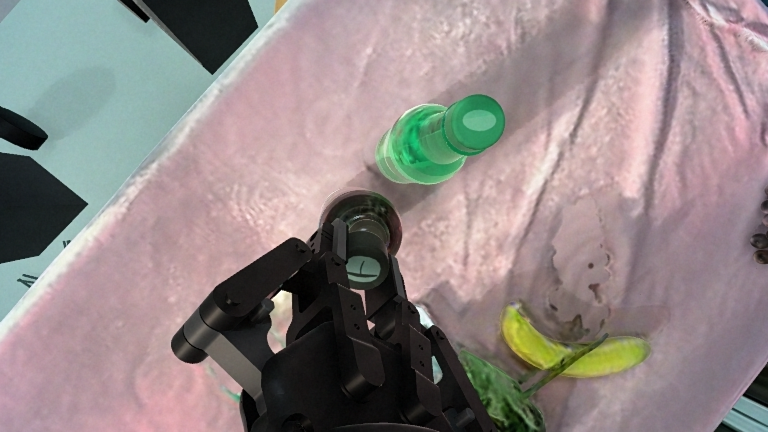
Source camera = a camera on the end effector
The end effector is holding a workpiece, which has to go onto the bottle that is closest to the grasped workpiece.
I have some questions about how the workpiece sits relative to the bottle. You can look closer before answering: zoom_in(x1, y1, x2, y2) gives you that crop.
zoom_in(300, 200, 400, 300)
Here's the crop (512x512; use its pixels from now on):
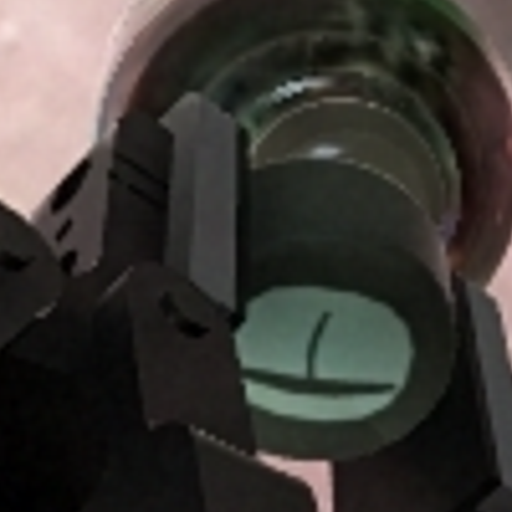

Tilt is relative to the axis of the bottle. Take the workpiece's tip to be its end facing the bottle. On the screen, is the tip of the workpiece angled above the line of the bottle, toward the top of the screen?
Yes

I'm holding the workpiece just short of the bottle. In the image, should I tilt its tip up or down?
Down

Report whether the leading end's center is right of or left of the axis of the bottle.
Left

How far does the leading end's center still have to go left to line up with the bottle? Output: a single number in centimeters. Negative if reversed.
-0.76

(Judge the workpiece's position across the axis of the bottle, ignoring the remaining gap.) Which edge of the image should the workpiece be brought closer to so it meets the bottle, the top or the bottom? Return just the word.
top

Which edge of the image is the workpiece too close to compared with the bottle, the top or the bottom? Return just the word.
bottom

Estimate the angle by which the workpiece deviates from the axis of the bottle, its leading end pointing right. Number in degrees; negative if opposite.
3
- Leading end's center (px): (311, 267)
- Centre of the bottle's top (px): (348, 210)
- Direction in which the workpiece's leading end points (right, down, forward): [-0.08, -0.50, 0.86]

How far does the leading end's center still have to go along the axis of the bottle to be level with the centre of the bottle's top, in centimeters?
Hard to tell from nearly end-on: probably 3.10 to 5.80 cm. A look from the side would settle it.
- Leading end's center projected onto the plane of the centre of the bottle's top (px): (287, 228)
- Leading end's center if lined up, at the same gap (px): (382, 246)
